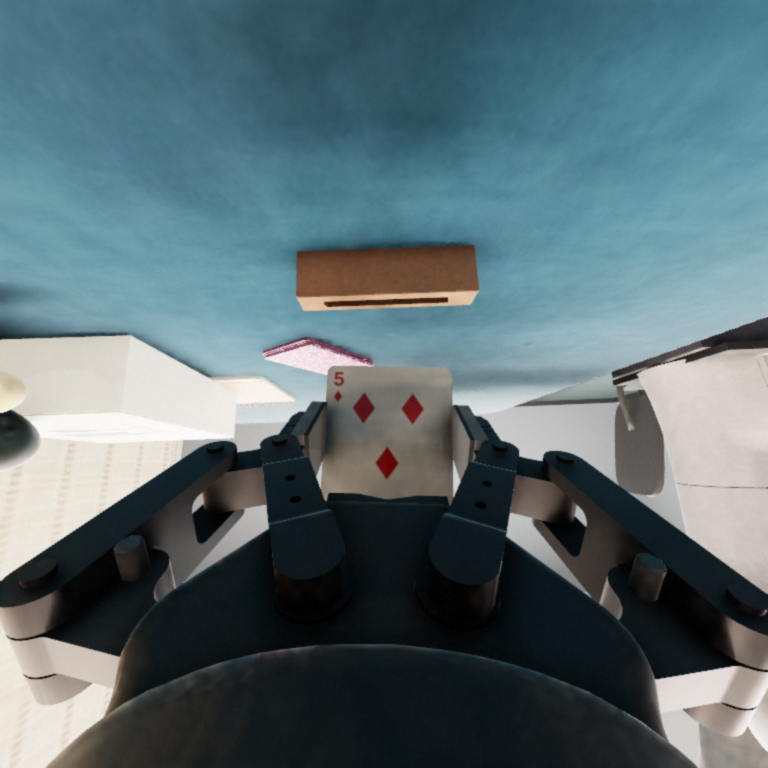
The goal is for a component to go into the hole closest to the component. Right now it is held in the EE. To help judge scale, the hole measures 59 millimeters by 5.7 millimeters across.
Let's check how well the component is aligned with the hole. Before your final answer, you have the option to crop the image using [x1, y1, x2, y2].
[210, 220, 520, 530]
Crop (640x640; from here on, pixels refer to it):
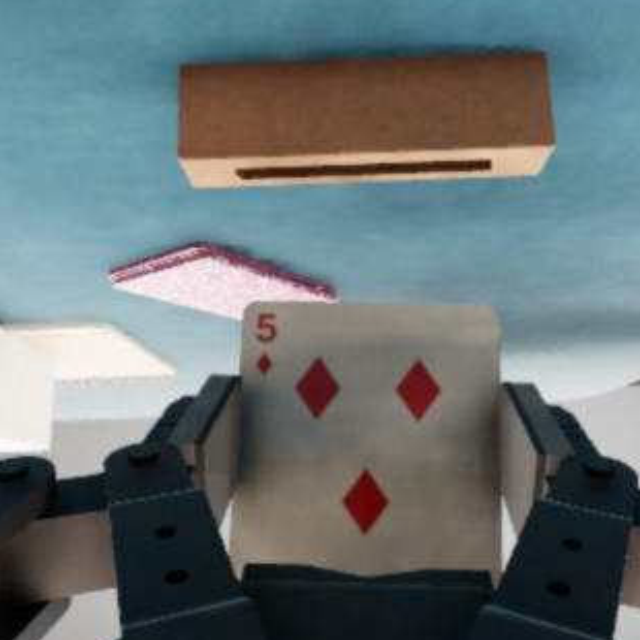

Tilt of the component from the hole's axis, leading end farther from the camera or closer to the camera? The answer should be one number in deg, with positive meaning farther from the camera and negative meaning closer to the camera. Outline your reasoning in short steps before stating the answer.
If it were straight, the component would be seen about 75° from end-on
It's seen about 76° from end-on
Its back end leans 76 - 75 = 1° farther from the camera, so its leading end points closer to the camera
Answer: -1

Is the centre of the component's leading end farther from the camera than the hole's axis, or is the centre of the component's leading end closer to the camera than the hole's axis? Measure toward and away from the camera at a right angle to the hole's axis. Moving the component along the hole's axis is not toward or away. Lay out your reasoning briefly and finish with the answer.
Leading end at (372, 303), hole at (365, 169)
Gap along the axis ≈ 30.2 mm
Pushed straight in, it lands at (366, 180)
Its miss has a component of 11.0 px farther from the camera
Scale that way ≈ 1.9 px/mm
Offset = 11.0 / 1.9 = 5.8 mm
Answer: farther

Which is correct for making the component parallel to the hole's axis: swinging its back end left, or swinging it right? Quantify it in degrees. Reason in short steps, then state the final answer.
Leading end at (372, 303)
50 mm back along its center line: (367, 531)
If it were straight, that would be at (383, 531)
The difference has a component of 15.9 px left
At about 4.71 px/mm, that's 15.9 / 4.71 = 3.4 mm
Its back end leans asin(3.4 / 50) = 4° that way, so its leading end points right
Answer: right, 4°
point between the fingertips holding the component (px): (370, 423)
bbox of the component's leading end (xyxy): [247, 298, 497, 309]
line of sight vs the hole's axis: 64°
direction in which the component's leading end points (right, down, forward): [0.03, -0.98, 0.20]
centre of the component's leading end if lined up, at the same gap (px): (371, 297)
